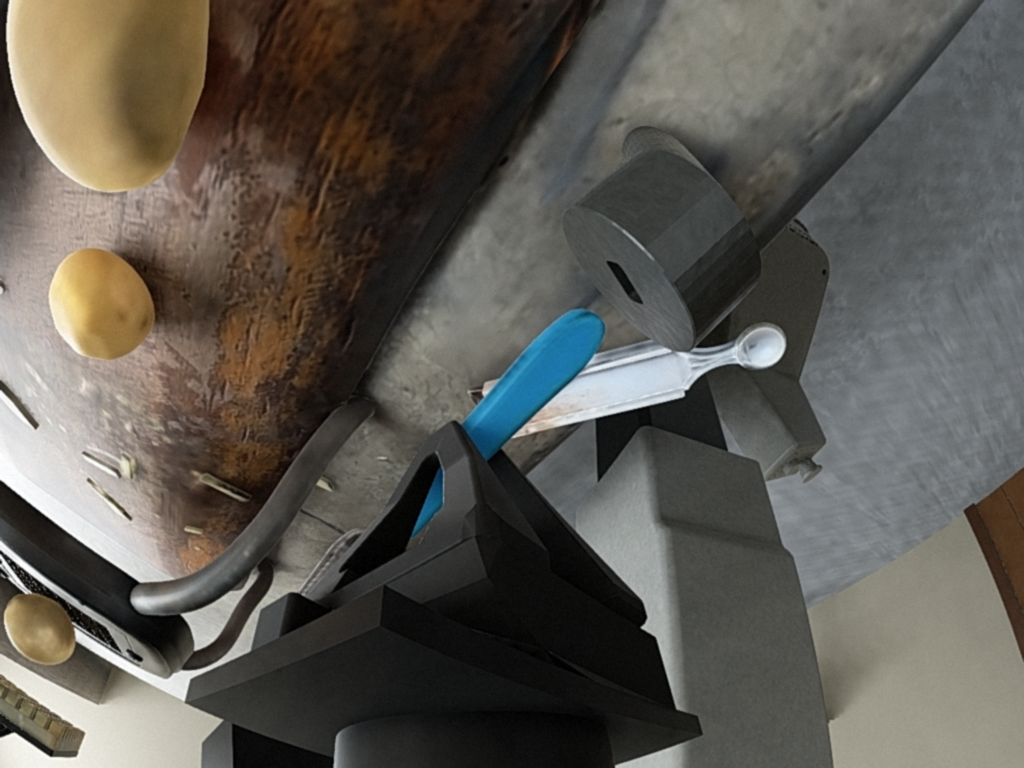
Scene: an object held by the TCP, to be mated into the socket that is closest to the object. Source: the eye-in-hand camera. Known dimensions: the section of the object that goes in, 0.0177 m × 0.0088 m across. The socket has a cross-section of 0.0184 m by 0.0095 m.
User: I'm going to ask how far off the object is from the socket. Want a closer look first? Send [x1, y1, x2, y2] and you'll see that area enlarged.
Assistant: [450, 220, 730, 500]
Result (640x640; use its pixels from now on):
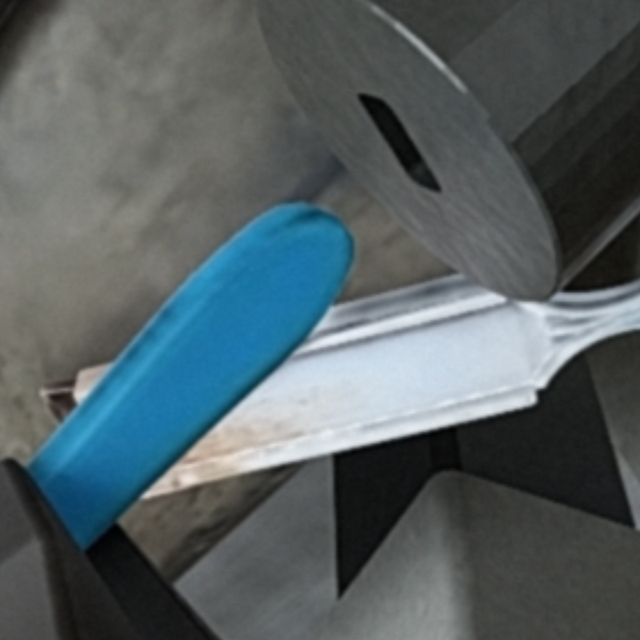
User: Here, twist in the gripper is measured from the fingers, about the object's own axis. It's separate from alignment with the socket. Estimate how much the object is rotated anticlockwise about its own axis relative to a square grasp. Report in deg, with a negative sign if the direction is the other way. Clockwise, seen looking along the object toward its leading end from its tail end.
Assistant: 1.8
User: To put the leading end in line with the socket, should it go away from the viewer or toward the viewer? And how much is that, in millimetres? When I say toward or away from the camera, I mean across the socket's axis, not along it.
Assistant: 1.3 mm toward
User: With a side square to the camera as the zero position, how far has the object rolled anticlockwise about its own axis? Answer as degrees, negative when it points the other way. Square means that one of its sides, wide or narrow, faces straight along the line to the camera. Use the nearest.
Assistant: -28.3
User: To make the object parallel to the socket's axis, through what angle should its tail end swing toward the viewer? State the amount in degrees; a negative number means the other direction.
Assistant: 0.1
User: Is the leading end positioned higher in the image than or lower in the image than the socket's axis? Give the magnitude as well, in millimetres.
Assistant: 1.7 mm lower
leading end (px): (333, 217)
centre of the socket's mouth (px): (400, 143)
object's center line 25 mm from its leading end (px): (218, 341)
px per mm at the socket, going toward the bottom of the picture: 6.8
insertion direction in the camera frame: [0.75, -0.67, 0.02]
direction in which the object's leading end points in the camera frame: [0.69, -0.73, 0.02]
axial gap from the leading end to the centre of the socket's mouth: 15.0 mm
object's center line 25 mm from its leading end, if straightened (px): (207, 330)
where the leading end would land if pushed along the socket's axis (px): (405, 153)
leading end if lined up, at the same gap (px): (327, 208)
